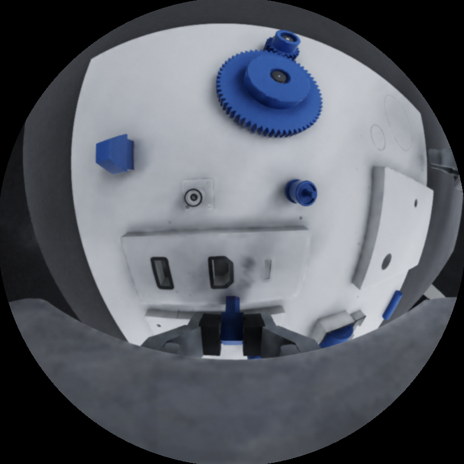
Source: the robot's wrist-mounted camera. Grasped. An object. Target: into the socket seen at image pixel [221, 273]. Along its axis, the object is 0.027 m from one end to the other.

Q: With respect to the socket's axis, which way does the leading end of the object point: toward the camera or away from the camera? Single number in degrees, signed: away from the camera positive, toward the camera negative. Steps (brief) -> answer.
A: If it were straight, the object would be seen about 43° from end-on
It's seen about 69° from end-on
Its rear end leans 69 - 43 = 26° away from the camera, so its leading end points toward the camera
Answer: -26
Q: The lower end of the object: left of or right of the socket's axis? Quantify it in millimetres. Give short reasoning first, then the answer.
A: Leading end at (233, 301), socket at (221, 273)
Gap along the axis ≈ 4.2 mm
Pushed straight in, it lands at (232, 297)
Its miss has a component of 9.7 px right
Scale that way ≈ 1.62 px/mm
Offset = 9.7 / 1.62 = 6.0 mm
Answer: 6.0 mm right
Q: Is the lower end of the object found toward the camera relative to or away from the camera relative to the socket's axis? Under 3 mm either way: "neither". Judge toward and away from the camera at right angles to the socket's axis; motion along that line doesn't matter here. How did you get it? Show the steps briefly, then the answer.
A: Leading end at (233, 301), socket at (221, 273)
Gap along the axis ≈ 4.2 mm
Pushed straight in, it lands at (232, 297)
Its miss has a component of 24.4 px away from the camera
Scale that way ≈ 1.27 px/mm
Offset = 24.4 / 1.27 = 19.2 mm
Answer: Away
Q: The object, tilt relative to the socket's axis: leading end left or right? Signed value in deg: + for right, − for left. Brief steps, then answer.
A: Leading end at (233, 301)
20 mm back along its center line: (232, 331)
If it were straight, that would be at (236, 325)
The difference has a component of 3.3 px left
At about 1.81 px/mm, that's 3.3 / 1.81 = 1.8 mm
Its rear end leans asin(1.8 / 20) = 5° that way, so its leading end points right
Answer: 5
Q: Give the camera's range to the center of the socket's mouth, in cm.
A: 9.6 cm
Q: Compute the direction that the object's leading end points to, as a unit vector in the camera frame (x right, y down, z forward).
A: [0.01, -0.69, 0.72]
